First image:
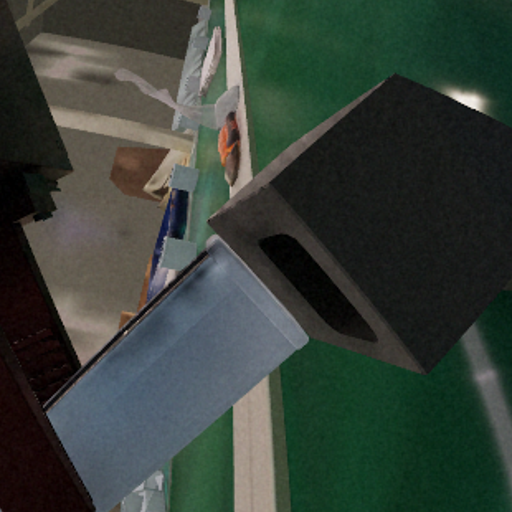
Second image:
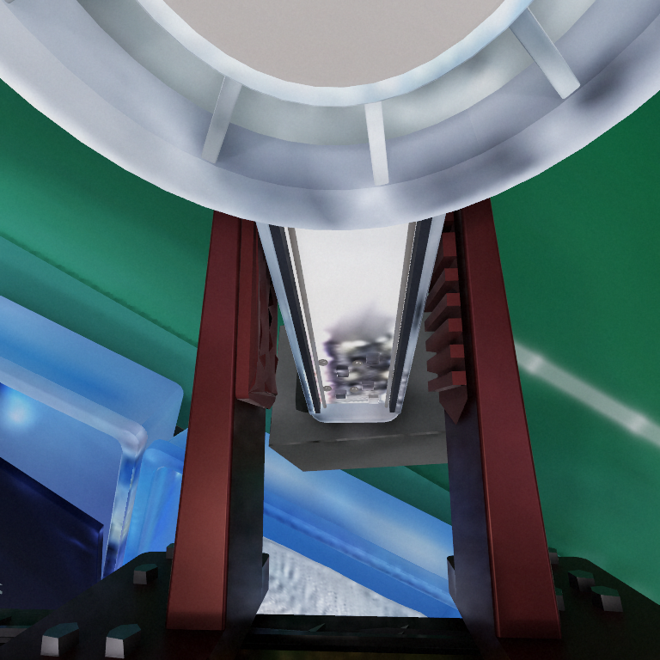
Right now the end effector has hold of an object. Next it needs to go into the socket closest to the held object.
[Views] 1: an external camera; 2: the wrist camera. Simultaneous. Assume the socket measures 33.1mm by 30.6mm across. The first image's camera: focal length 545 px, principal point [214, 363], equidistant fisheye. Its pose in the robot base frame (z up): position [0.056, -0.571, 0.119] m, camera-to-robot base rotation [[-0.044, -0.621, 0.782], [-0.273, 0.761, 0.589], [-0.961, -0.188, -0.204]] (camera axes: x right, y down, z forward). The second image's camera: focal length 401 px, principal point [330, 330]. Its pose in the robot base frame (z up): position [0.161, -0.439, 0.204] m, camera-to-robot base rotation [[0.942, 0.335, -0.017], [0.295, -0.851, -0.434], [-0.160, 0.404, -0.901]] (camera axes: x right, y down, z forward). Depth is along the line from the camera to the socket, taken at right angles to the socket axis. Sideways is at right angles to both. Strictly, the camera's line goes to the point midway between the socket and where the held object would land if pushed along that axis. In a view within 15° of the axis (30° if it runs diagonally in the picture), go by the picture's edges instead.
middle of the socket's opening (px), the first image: [315, 288]
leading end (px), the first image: [261, 282]
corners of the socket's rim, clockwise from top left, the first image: [253, 240], [289, 231], [385, 346], [333, 331]
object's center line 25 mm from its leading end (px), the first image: [188, 349]
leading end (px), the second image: [354, 378]
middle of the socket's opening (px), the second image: [335, 368]
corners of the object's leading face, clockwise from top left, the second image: [312, 339], [394, 337], [401, 423], [309, 423]
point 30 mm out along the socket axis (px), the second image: [310, 326]
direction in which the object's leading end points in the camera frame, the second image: [0.06, 0.55, 0.83]
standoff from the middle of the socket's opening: 7.2 mm
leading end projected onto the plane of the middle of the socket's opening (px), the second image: [358, 386]
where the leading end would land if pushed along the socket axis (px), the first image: [281, 263]

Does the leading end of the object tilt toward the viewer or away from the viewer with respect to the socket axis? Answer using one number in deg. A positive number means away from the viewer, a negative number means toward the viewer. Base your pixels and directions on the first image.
-12

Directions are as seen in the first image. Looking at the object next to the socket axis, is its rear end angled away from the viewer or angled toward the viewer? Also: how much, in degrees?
away, 12°

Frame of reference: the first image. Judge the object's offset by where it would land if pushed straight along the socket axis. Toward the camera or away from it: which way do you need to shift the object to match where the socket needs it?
Toward

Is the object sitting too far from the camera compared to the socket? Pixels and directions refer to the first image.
Yes

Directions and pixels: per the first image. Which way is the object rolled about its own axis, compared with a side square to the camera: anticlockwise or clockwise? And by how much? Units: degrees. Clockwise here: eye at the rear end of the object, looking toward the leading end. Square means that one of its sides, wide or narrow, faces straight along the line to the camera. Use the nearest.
clockwise, 11°

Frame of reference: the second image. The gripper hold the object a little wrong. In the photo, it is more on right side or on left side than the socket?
Right side
